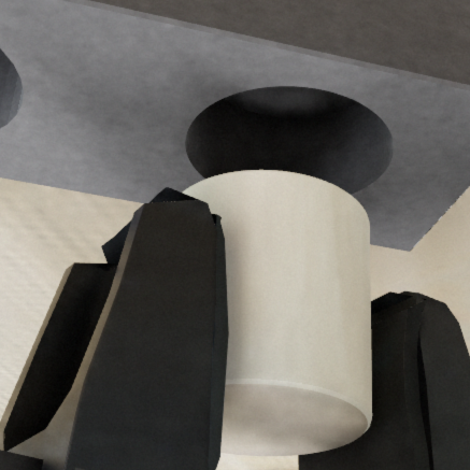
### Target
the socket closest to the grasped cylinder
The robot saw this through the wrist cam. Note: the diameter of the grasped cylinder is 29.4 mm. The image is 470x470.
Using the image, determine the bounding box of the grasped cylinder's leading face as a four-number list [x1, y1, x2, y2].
[167, 168, 369, 270]
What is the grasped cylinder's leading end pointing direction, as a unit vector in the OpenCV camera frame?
[0.05, -0.85, 0.52]
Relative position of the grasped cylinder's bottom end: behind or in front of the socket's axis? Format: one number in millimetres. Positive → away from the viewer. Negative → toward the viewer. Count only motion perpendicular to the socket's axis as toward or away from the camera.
-2
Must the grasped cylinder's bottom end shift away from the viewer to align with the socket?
yes
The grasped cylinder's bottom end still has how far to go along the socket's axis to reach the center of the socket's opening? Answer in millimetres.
14 mm
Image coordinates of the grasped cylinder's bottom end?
[268, 224]
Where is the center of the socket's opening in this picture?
[288, 150]
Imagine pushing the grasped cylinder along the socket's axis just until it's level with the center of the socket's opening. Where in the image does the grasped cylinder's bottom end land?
[271, 144]
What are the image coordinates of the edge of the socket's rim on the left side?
[185, 147]
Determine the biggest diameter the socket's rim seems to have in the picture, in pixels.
208 px
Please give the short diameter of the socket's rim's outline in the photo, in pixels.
118 px
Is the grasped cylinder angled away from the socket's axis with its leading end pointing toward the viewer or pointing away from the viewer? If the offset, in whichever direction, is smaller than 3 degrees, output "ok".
ok
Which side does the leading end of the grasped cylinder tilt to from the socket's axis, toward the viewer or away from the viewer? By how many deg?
0 degrees
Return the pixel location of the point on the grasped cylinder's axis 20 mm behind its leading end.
[261, 352]
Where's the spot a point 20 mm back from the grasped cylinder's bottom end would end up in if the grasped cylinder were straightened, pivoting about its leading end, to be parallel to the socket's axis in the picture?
[262, 352]
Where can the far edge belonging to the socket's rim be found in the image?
[286, 204]
